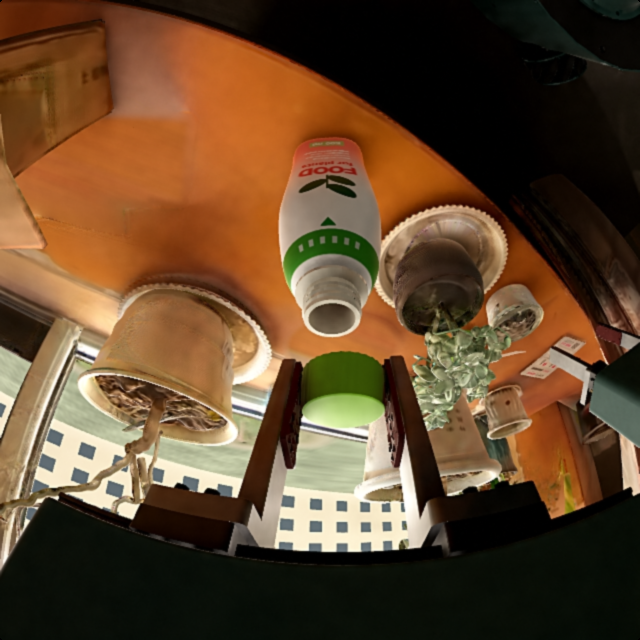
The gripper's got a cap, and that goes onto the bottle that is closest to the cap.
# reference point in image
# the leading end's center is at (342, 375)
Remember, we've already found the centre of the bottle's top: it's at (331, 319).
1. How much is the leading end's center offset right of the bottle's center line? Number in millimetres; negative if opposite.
4
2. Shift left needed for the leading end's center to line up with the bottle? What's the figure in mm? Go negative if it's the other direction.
4
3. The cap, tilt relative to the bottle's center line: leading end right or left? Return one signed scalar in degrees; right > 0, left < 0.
0
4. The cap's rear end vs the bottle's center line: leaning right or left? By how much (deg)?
0°
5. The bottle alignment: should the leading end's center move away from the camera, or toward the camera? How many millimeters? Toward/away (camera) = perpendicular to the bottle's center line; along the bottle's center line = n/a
toward, 2 mm
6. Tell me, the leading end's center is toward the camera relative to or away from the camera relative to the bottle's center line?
away
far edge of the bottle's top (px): (332, 337)
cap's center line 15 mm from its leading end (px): (343, 410)
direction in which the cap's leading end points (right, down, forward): [0.02, -0.74, 0.67]
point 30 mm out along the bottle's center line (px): (332, 379)
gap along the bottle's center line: 27 mm
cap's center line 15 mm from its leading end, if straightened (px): (343, 410)
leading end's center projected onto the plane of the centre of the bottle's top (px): (340, 321)
